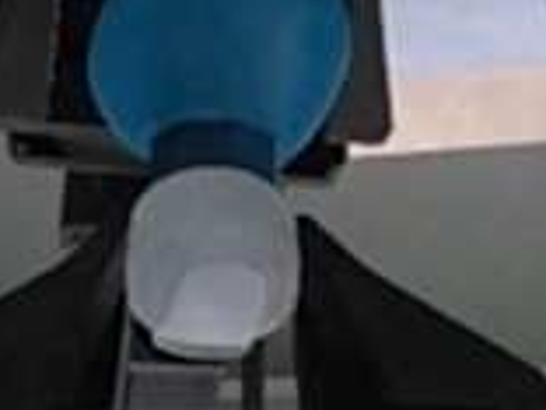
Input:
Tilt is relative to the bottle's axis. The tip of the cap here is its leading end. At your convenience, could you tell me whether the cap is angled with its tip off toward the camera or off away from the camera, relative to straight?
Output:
Away
